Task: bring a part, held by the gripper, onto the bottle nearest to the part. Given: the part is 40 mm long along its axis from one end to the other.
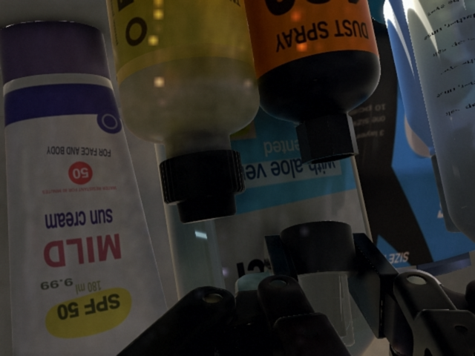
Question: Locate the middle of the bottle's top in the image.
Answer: (330, 159)

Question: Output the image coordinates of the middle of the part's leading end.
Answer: (315, 229)

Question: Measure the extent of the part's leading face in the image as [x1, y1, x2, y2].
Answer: [279, 220, 351, 238]

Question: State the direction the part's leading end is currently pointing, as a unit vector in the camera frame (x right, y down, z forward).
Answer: [-0.06, -0.93, 0.36]

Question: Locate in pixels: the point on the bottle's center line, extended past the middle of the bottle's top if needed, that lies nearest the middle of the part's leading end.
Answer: (343, 225)

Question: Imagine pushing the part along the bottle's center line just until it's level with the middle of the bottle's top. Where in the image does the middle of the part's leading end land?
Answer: (302, 164)

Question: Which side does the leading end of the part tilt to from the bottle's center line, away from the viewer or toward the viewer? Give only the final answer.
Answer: away

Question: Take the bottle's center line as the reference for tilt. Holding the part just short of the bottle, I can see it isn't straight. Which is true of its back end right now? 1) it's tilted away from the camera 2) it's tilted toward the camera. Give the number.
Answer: 2

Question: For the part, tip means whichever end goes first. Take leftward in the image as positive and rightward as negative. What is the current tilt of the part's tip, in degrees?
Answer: -3°
